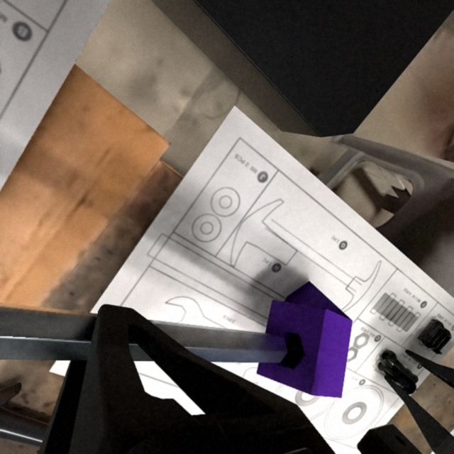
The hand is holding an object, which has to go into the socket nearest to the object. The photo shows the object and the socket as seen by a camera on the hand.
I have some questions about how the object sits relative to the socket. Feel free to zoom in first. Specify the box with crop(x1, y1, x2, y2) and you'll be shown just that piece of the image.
crop(230, 300, 360, 430)
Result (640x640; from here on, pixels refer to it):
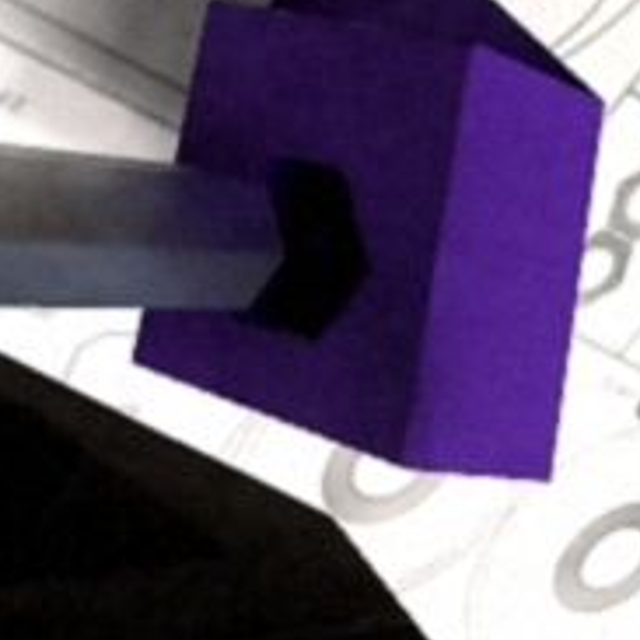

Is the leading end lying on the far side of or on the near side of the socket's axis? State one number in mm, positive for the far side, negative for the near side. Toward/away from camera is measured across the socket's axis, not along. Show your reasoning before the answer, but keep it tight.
Leading end at (227, 237), socket at (286, 244)
Gap along the axis ≈ 3.5 mm
Pushed straight in, it lands at (242, 240)
Its miss has a component of 44.1 px to the far side
Scale that way ≈ 6.51 px/mm
Offset = 44.1 / 6.51 = 6.8 mm
=> 6.8

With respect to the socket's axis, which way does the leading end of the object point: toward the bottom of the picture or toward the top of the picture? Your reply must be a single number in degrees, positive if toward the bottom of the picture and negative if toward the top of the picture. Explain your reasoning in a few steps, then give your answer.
Leading end at (227, 237)
30 mm back along its center line: (83, 227)
If it were straight, that would be at (84, 203)
The difference has a component of 24.2 px toward the bottom of the picture
At about 8.86 px/mm, that's 24.2 / 8.86 = 2.7 mm
Its rear end leans asin(2.7 / 30) = 5° that way, so its leading end points toward the top of the picture
=> -5
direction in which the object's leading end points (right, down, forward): [0.67, 0.29, 0.68]
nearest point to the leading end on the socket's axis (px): (271, 241)
